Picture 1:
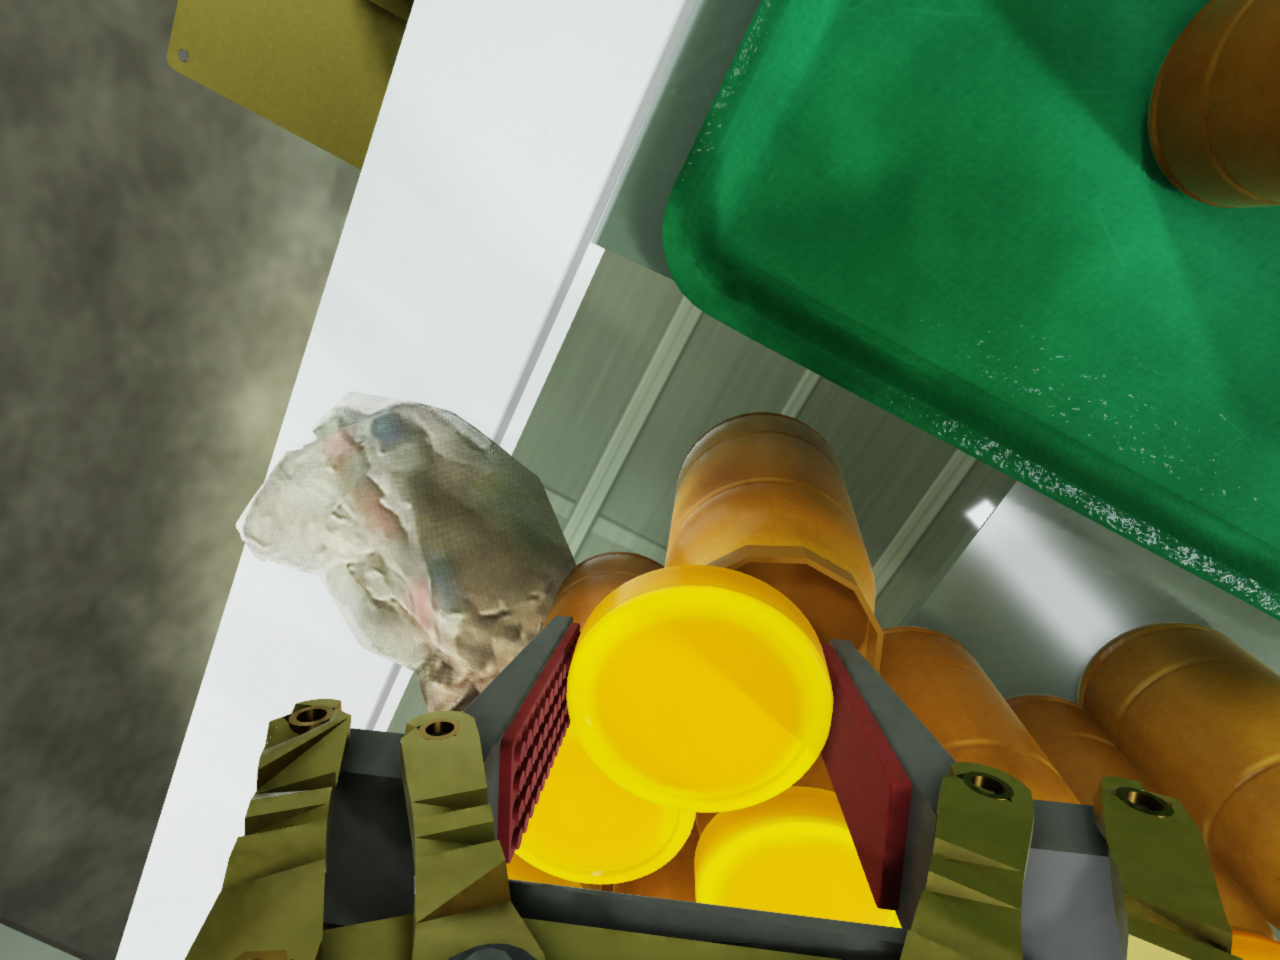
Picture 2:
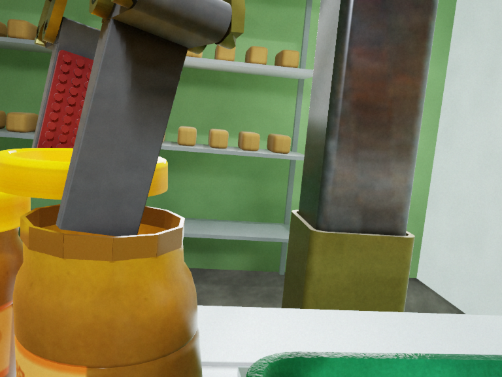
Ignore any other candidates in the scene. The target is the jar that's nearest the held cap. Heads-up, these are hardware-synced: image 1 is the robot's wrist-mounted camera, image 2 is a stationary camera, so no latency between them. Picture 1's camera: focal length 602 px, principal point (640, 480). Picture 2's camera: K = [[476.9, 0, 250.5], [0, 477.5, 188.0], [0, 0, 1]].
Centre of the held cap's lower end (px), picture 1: (697, 679)
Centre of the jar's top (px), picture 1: (772, 653)
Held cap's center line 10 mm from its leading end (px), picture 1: (696, 707)
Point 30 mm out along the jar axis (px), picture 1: (790, 740)
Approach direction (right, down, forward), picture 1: [0.10, -0.29, 0.95]
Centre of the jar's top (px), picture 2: (107, 217)
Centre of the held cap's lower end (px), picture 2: (84, 185)
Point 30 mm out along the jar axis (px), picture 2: (111, 127)
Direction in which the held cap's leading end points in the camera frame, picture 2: [-0.07, 0.99, 0.14]
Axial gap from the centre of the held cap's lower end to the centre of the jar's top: 0.0078 m
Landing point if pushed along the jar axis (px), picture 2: (83, 206)
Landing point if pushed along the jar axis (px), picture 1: (697, 660)

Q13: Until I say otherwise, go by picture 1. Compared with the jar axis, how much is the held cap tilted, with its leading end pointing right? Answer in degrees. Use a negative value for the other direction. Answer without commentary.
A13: +1

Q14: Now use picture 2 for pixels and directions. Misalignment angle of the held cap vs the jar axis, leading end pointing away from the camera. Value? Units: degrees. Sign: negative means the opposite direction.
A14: 0
